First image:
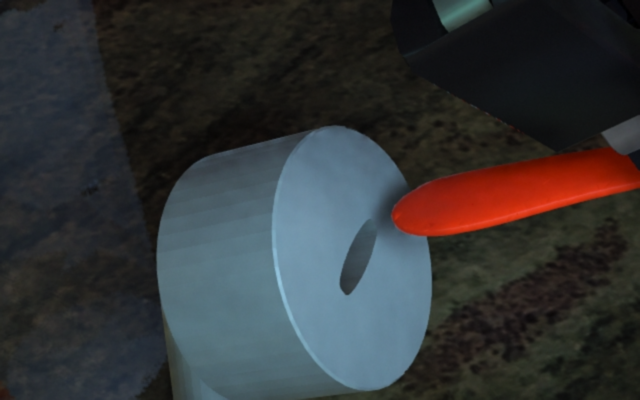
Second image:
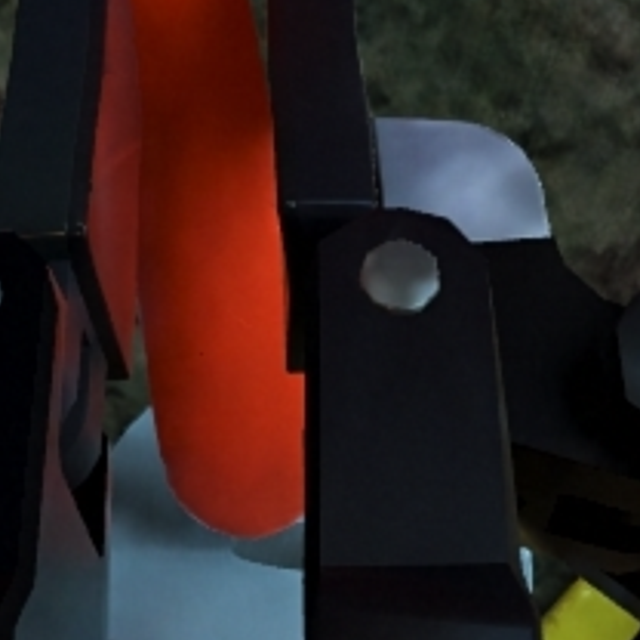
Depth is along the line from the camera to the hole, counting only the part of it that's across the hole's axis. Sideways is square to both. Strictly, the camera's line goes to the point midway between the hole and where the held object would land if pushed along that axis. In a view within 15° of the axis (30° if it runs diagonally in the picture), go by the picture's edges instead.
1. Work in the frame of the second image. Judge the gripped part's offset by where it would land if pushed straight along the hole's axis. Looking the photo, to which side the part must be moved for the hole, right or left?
Right
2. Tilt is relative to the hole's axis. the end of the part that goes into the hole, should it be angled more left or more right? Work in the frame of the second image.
left
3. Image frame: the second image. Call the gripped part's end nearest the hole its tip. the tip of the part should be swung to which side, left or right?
left
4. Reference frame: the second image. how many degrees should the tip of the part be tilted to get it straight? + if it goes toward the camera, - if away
-5°
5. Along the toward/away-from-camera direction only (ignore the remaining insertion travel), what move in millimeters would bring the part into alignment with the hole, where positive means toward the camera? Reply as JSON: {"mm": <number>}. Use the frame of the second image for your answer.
{"mm": -6}
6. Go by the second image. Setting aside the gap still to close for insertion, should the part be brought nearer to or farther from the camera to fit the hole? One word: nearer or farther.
farther
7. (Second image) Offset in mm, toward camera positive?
6 mm
